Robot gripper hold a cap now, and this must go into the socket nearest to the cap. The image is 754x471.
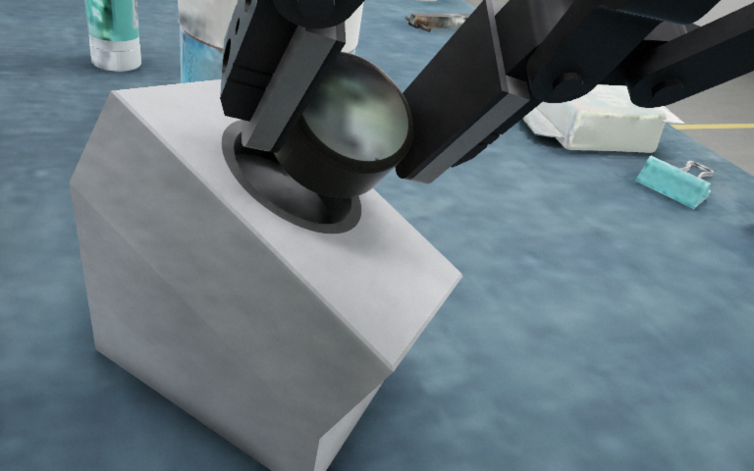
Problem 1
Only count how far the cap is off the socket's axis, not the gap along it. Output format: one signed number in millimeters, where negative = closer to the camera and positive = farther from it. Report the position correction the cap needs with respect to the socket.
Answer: -6.1
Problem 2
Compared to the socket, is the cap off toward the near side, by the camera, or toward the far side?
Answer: Toward the far side, 6.1 mm.
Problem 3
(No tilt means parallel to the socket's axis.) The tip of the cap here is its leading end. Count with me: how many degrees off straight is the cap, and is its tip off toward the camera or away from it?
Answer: 26 degrees, away from the camera.
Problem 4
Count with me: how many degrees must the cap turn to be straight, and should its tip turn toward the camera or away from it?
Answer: 26 degrees, toward the camera.
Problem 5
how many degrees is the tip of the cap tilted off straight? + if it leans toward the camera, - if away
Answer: -26°
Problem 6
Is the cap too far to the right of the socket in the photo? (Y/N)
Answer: Y
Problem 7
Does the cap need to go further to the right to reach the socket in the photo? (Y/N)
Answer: N
